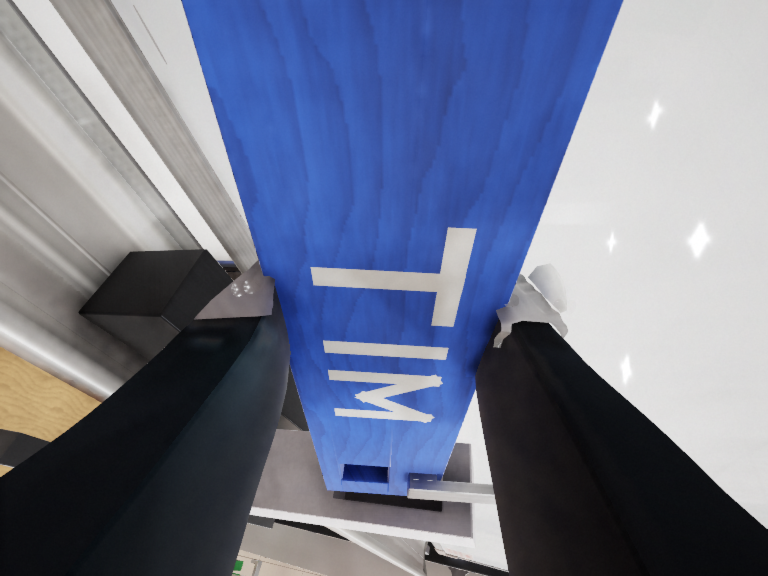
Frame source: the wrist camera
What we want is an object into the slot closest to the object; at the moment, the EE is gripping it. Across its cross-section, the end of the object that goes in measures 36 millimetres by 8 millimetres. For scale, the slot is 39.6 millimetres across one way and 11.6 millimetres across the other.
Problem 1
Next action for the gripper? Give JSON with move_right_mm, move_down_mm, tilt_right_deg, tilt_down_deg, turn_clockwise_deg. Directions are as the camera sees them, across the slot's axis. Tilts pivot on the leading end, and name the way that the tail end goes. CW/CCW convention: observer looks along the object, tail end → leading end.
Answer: {"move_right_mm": 0.1, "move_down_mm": -0.2, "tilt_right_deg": -13, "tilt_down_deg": 6, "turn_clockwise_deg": 5}
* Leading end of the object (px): [381, 481]
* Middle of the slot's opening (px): [387, 486]
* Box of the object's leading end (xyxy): [326, 465, 434, 498]
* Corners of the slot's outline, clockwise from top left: [339, 463], [443, 473], [442, 512], [332, 498]
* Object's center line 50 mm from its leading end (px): [383, 411]
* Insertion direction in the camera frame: [0.22, 0.64, 0.74]
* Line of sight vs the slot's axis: 16°
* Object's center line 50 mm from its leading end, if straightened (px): [333, 433]
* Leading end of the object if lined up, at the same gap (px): [381, 480]
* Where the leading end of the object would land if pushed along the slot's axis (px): [386, 486]
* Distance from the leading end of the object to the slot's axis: 0.3 mm
